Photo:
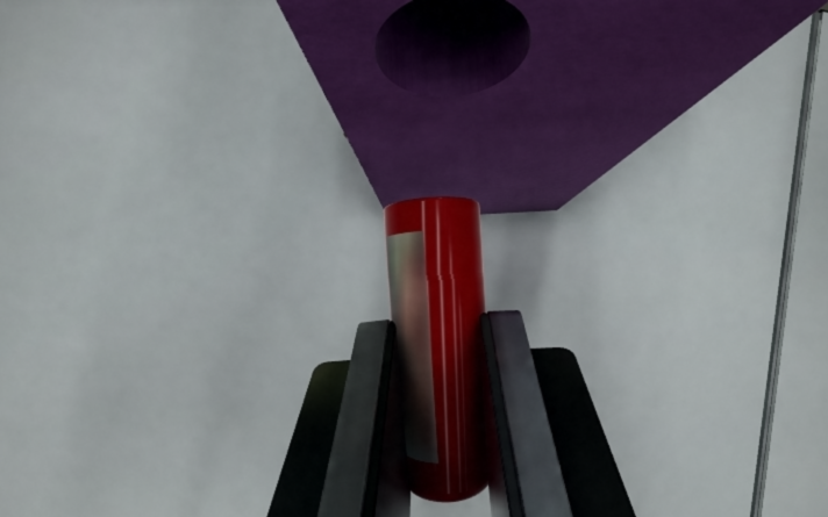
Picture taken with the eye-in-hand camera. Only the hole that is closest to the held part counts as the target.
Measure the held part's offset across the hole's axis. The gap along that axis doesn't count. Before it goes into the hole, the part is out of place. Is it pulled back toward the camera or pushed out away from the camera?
Pushed out
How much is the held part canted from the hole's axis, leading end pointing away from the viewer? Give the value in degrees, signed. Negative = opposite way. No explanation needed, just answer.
-4.4
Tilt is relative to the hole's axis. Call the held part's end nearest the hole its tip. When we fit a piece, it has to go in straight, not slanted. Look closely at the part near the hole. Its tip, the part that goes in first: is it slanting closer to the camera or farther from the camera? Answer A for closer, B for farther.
A
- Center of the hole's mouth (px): (452, 54)
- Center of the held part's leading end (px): (431, 206)
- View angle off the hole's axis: 55.2 degrees
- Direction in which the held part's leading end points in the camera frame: [-0.06, -1.00, -0.01]
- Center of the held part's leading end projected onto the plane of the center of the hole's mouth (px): (426, 109)
